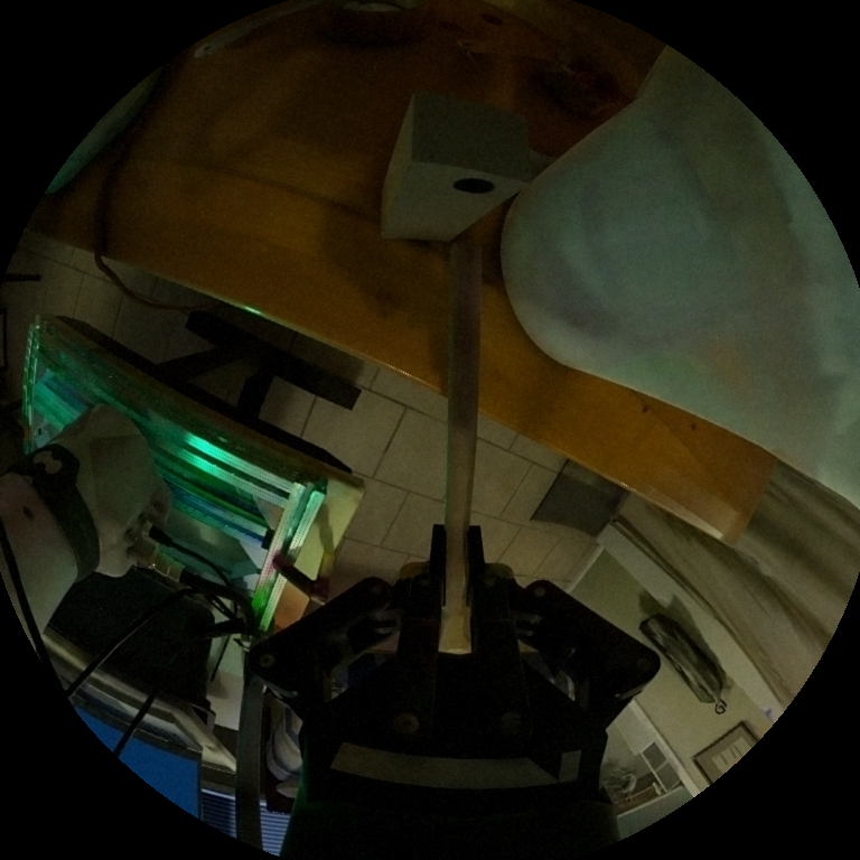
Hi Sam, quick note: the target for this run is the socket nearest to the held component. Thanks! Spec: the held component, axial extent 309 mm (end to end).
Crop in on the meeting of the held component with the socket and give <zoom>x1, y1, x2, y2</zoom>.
<zoom>360, 160, 540, 340</zoom>
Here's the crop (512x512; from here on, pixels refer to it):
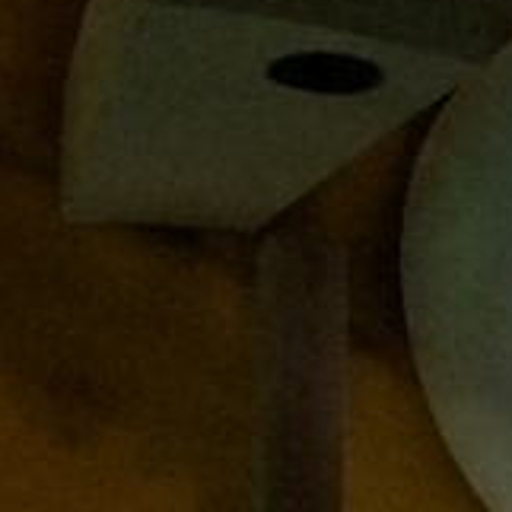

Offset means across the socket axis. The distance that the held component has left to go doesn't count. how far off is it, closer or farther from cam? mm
farther, 2 mm

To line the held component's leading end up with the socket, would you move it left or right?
right

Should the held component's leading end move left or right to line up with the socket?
right

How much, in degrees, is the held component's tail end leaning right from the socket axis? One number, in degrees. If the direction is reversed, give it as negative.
+1

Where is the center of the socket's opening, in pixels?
(324, 74)

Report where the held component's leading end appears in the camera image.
(302, 233)

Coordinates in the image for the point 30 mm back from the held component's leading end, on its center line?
(303, 447)

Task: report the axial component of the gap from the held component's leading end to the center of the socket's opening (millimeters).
24 mm

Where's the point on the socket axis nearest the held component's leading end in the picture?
(325, 229)

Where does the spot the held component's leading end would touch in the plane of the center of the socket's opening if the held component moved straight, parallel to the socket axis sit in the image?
(302, 80)
